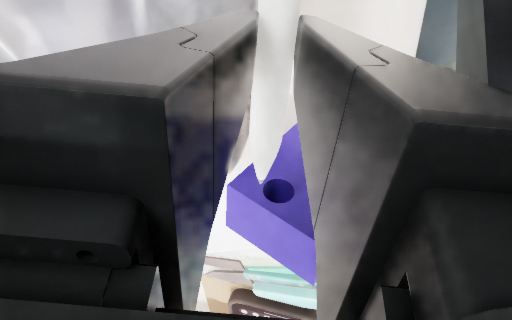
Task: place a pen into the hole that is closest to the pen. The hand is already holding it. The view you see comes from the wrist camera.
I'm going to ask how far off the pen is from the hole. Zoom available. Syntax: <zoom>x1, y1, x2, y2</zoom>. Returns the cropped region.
<zoom>140, 110, 330, 300</zoom>
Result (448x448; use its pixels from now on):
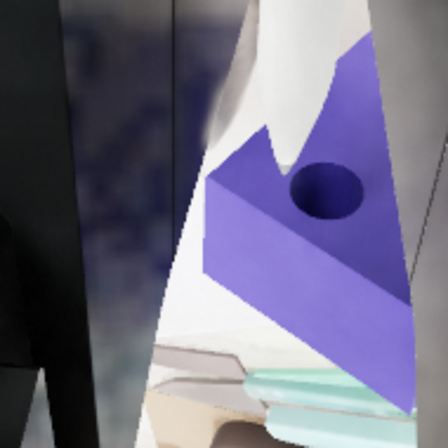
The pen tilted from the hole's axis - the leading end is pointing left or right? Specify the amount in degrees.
0°
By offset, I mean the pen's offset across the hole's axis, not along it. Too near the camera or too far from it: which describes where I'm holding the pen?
Too near the camera.
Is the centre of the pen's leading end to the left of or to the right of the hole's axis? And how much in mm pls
left, 6.7 mm
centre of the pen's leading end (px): (284, 173)
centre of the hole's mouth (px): (326, 190)
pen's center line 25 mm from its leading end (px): (297, 45)
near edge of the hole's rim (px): (323, 219)
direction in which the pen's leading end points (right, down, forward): [-0.06, 0.69, 0.72]
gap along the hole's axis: 13.9 mm
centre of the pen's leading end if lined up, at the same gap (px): (335, 130)
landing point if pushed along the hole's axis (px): (278, 233)
